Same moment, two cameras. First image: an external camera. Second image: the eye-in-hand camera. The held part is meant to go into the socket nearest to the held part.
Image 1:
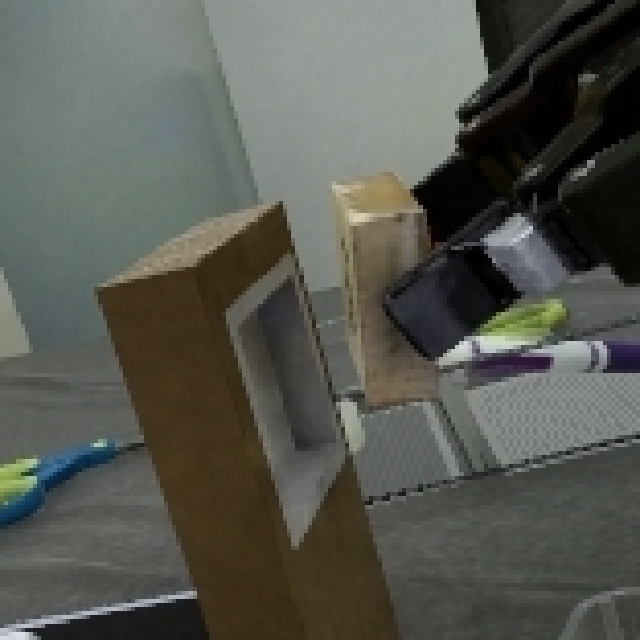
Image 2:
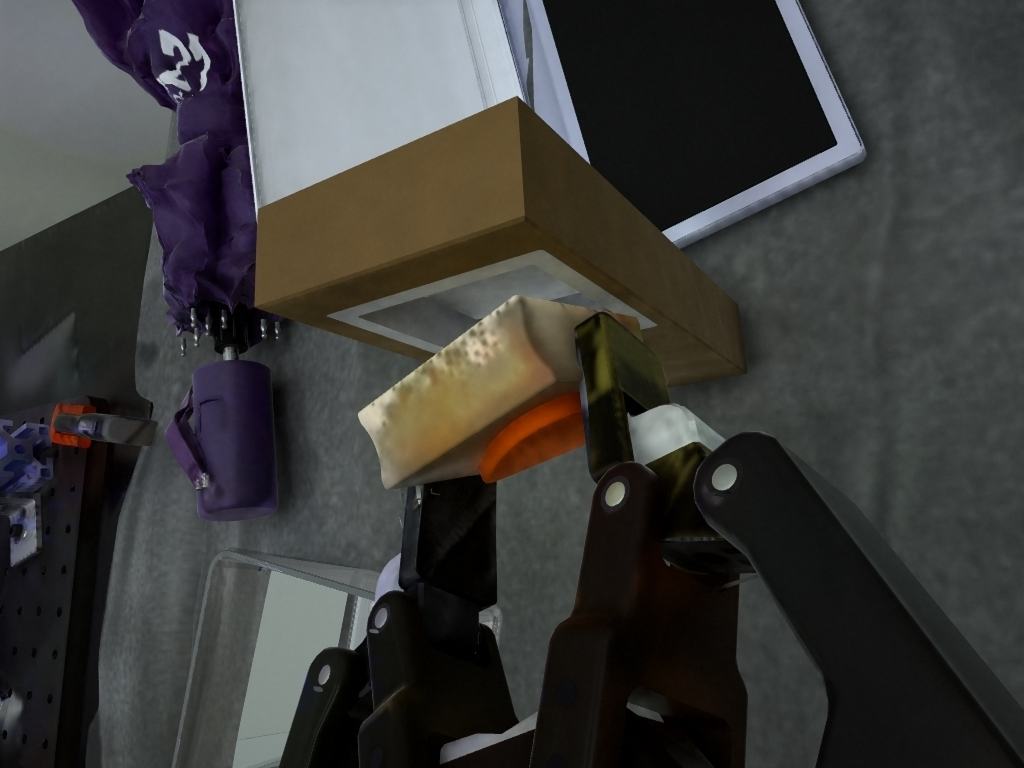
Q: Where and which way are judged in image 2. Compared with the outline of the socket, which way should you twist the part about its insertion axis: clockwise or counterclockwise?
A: Twist it clockwise.
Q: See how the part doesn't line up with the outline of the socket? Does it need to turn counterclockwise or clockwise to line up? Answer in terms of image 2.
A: clockwise
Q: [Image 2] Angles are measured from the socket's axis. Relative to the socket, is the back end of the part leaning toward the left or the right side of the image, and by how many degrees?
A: Toward the right side, 20 degrees
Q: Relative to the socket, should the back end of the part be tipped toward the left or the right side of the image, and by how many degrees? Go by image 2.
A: Toward the left side, 20 degrees
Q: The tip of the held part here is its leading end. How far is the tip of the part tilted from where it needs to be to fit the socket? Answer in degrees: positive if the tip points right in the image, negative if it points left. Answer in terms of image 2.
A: -20°
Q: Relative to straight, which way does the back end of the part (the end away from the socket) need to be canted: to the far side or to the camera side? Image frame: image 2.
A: Far side
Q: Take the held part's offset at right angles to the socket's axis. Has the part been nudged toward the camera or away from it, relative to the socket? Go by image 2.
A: Toward it
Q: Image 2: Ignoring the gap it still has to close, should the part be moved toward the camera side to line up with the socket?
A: No
